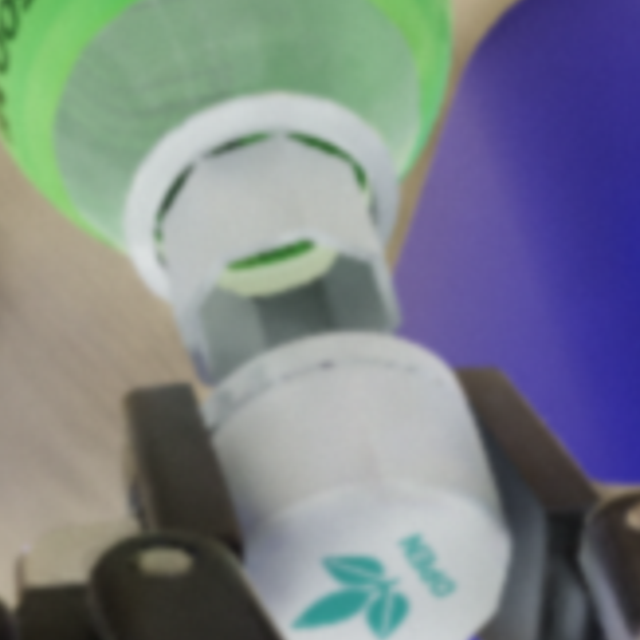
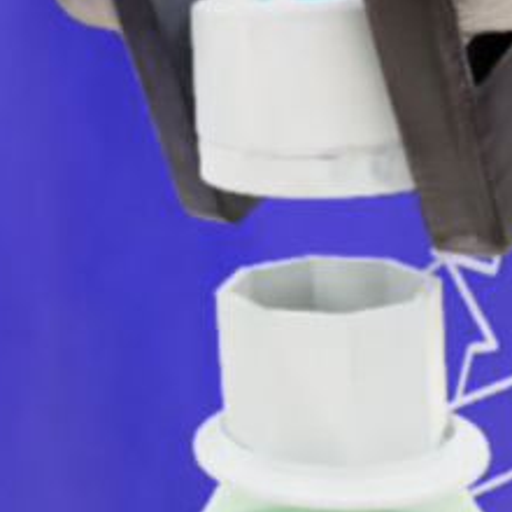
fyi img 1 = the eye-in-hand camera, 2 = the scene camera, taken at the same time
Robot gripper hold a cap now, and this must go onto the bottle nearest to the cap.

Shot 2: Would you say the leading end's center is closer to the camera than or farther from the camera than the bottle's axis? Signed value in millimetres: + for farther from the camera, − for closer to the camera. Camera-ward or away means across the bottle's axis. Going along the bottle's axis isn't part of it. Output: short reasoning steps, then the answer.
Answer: Shot 2: leading end at (332, 169), bottle at (327, 284)
Shot 1: leading end at (325, 440), bottle at (290, 322)
Let g be the gap along the axis, d the offset away from shot 2's camera, and s the offset to the right in shot 2
s ≈ 1.3 mm
In shot 2 it looks 13.3 mm out along the axis: 0.96 g + 0.29 d = 13.3
In shot 1 it looks 12.6 mm out along the axis: 0.66 g + 0.71 d + 0.23 s = 12.6
Solving: g = 12.0 mm, d = 6.2 mm
=> +6.2
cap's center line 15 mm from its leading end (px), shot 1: (353, 549)
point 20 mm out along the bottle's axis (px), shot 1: (324, 456)
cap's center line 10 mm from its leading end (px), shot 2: (327, 84)
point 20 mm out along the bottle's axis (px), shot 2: (317, 112)
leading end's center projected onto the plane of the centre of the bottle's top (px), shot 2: (338, 269)
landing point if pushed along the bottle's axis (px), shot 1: (306, 362)
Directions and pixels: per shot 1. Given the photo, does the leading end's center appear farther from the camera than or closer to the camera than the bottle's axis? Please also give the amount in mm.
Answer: 6.1 mm farther
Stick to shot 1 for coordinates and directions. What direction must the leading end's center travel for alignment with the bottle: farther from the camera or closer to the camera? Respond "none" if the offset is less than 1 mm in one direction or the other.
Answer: closer
